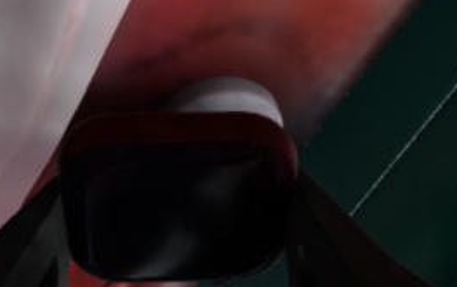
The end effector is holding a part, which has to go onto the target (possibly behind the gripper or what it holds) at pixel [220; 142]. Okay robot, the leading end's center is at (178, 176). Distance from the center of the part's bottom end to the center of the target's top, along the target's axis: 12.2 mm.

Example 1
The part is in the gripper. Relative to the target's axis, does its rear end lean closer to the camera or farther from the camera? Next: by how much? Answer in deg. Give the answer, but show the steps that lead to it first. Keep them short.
Leading end at (178, 176)
10 mm back along its center line: (178, 216)
If it were straight, that would be at (185, 219)
The difference has a component of 3.5 px closer to the camera
At about 3.2 px/mm, that's 3.5 / 3.2 = 1.1 mm
Its rear end leans asin(1.1 / 10) = 6° that way, so its leading end points farther from the camera
Answer: 6 degrees closer

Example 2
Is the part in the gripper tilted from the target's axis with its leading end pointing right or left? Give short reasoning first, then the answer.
Leading end at (178, 176)
10 mm back along its center line: (178, 216)
If it were straight, that would be at (185, 219)
The difference has a component of 6.7 px left
At about 5.38 px/mm, that's 6.7 / 5.38 = 1.2 mm
Its rear end leans asin(1.2 / 10) = 7° that way, so its leading end points right
Answer: right

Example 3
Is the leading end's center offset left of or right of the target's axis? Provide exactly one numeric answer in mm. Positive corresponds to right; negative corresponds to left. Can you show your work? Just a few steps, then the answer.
Leading end at (178, 176), target at (220, 142)
Gap along the axis ≈ 12.2 mm
Pushed straight on, it lands at (169, 132)
Its miss has a component of 46.8 px left
Scale that way ≈ 4.51 px/mm
Offset = 46.8 / 4.51 = 10.4 mm
Answer: -10.4

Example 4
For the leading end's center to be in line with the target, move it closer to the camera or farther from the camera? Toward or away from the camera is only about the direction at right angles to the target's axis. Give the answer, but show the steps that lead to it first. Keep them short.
Leading end at (178, 176), target at (220, 142)
Gap along the axis ≈ 12.2 mm
Pushed straight on, it lands at (169, 132)
Its miss has a component of 21.6 px closer to the camera
Scale that way ≈ 3.05 px/mm
Offset = 21.6 / 3.05 = 7.1 mm
Answer: farther

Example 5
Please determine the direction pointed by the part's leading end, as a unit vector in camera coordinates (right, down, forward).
[-0.04, -0.52, 0.86]
